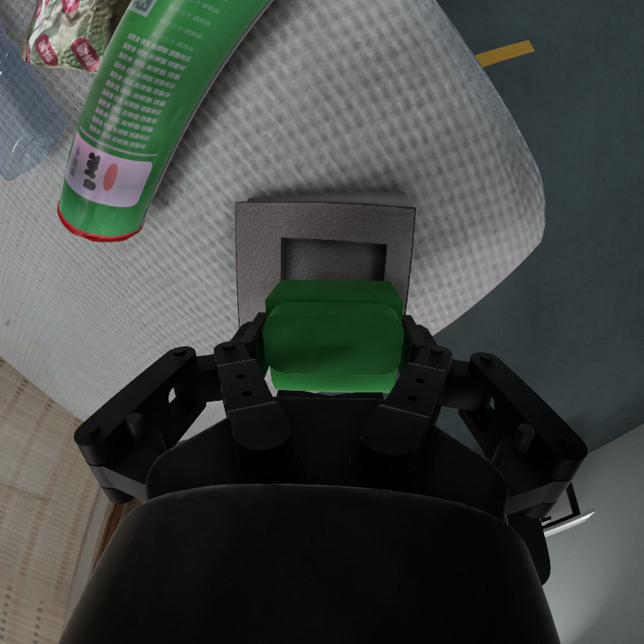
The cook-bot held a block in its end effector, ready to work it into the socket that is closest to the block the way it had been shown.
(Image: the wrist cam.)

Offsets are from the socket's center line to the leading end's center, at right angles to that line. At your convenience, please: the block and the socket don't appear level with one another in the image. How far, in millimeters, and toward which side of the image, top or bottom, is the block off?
Toward the bottom, 19.9 mm
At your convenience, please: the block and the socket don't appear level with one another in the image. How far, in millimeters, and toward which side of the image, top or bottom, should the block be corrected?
Toward the top, 19.9 mm
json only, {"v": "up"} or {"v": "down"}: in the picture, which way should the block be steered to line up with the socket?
{"v": "up"}
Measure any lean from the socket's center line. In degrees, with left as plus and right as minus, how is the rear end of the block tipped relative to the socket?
-10°
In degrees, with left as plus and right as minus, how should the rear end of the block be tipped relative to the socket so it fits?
+10°
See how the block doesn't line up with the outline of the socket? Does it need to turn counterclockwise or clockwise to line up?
clockwise
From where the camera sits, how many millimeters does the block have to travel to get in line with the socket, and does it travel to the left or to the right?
5.8 mm, to the left
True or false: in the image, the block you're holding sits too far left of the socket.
False
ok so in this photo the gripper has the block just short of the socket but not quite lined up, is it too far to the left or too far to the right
too far to the right
